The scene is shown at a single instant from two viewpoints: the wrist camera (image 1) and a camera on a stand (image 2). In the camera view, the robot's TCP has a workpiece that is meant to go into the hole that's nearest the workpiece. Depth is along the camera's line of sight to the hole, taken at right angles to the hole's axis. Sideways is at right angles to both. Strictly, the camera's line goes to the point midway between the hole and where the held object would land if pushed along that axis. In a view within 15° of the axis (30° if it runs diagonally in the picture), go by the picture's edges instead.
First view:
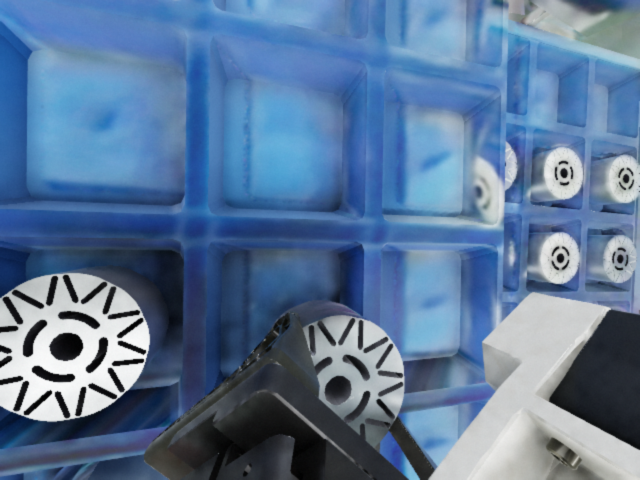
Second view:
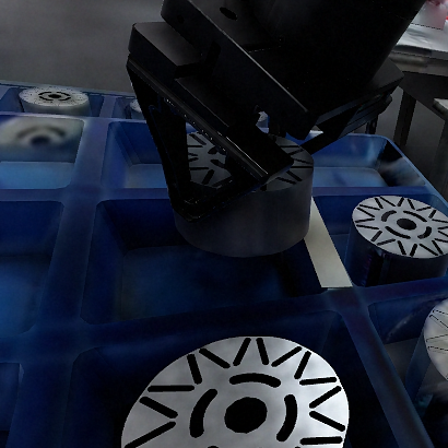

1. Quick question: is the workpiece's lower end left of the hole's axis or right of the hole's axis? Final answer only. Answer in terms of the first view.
Right
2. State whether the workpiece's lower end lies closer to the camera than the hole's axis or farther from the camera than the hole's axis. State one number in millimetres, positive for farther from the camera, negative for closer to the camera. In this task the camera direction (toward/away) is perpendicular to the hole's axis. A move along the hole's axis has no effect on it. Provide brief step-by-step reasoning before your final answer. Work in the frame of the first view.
The first view: leading end at x=318, y=358, hole at x=290, y=324
The second view: leading end at x=246, y=218, hole at x=210, y=244
Let g be the gap along the axis, d the offset away from the first view's camera, and s the offset to the right in the first view
s ≈ 4.6 mm
In the first view it looks 27.3 mm out along the axis: 0.33 g + 0.94 d - 0.04 s = 27.3
In the second view it looks 15.1 mm out along the axis: 0.8 g + 0.32 d + 0.51 s = 15.1
Solving: g = 4.9 mm, d = 27.5 mm
So: 27.5
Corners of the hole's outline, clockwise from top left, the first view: x=207, y=238, x=364, y=241, x=361, y=397, x=204, y=418
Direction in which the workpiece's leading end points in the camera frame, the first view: [-0.25, 0.01, 0.97]
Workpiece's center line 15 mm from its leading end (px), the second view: x=245, y=197
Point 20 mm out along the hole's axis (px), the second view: x=207, y=214
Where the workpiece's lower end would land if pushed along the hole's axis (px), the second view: x=246, y=224
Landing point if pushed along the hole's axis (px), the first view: x=316, y=355
